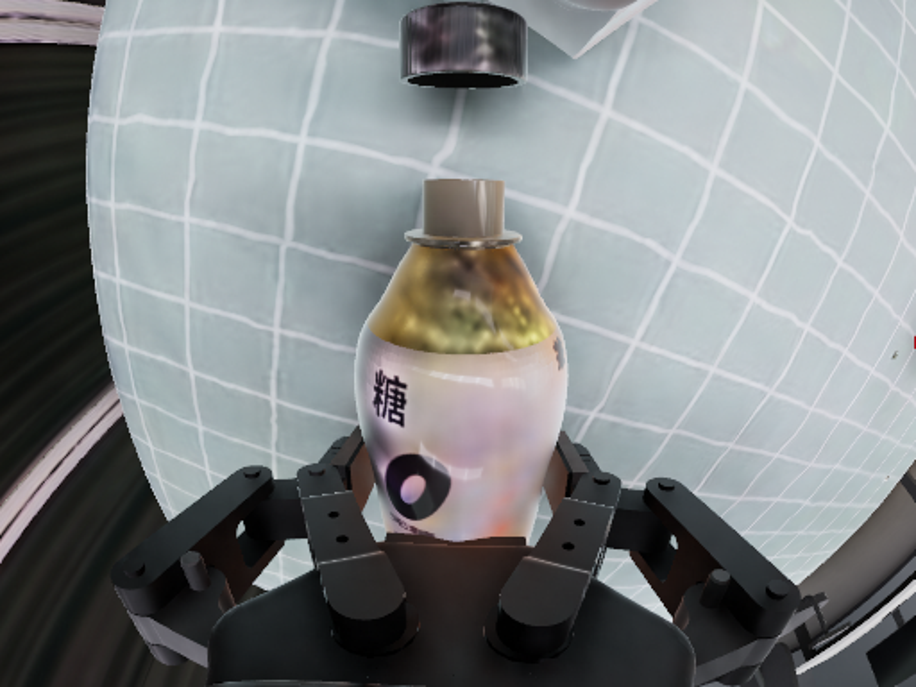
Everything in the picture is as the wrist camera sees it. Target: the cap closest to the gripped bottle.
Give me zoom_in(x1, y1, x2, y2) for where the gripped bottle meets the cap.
zoom_in(200, 0, 680, 480)
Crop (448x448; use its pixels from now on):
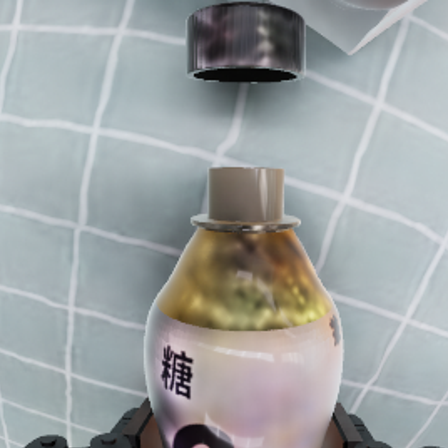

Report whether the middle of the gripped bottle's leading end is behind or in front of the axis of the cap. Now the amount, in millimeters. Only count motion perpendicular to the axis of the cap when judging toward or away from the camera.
Unclear from this view: somewhere between 6.0 mm in front and 8.0 mm behind. A closer look or another angle would help.

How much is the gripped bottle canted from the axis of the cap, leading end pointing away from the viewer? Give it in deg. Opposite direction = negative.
6

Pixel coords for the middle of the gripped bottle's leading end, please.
(246, 167)

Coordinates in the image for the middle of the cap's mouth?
(245, 75)

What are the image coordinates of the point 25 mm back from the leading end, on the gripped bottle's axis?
(245, 251)

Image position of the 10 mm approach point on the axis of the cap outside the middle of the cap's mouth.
(245, 110)

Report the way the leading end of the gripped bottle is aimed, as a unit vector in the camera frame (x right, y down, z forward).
[0.00, -0.92, -0.39]

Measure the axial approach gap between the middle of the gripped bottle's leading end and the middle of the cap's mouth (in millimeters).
26.6 mm

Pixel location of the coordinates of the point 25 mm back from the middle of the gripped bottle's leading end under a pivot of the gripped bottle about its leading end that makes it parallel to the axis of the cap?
(245, 249)

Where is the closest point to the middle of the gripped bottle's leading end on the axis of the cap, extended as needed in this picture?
(244, 168)

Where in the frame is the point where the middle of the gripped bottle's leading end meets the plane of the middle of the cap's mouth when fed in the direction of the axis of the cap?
(246, 77)
